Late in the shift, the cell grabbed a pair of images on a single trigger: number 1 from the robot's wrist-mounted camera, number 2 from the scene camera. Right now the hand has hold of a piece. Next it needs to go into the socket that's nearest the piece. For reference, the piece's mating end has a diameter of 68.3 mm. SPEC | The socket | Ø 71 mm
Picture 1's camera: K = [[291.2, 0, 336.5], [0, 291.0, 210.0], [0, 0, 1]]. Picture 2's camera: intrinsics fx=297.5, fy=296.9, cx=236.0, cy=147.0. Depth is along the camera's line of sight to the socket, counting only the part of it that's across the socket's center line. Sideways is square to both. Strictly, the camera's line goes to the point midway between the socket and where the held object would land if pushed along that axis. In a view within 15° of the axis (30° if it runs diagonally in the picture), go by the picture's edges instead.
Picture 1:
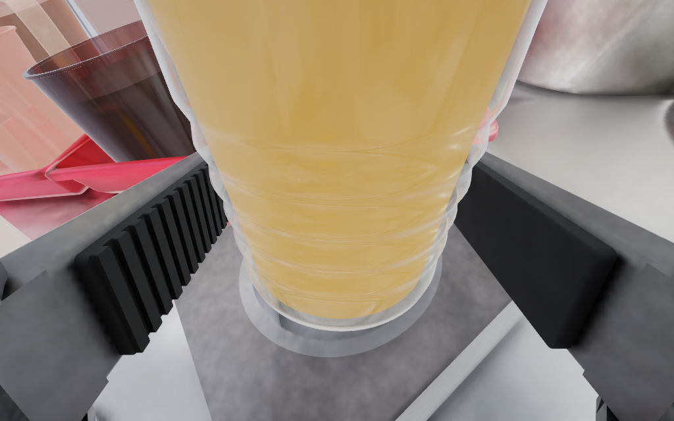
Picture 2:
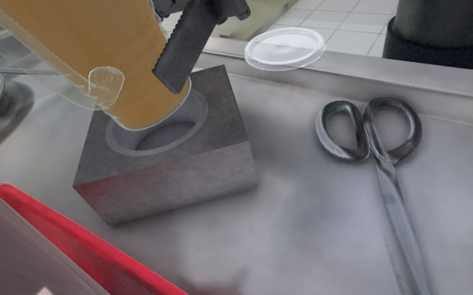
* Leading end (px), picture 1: (340, 253)
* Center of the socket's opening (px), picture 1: (336, 251)
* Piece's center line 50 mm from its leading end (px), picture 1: (340, 116)
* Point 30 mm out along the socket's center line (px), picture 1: (320, 196)
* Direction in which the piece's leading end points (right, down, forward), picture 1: [0.01, 0.81, 0.59]
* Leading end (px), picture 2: (155, 101)
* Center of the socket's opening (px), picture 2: (157, 117)
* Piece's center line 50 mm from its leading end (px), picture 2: (112, 45)
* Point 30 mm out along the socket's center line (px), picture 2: (141, 84)
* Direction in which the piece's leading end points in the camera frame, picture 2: [0.38, 0.62, 0.69]
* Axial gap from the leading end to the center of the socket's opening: 8.8 mm
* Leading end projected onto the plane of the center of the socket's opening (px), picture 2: (159, 110)
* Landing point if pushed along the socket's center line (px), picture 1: (344, 267)
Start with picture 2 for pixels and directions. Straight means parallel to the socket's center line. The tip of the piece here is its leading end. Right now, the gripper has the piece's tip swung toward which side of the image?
Right
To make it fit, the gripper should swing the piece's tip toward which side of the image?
Left
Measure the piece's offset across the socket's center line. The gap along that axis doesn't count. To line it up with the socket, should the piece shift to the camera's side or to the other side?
the camera's side
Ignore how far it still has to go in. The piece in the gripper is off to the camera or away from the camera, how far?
Away from the camera, 7.7 mm.
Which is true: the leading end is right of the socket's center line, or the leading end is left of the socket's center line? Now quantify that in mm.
Right, 4.2 mm
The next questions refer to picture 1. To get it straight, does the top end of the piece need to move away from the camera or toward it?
Toward
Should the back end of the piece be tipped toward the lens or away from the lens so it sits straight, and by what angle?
Toward the lens, 6°
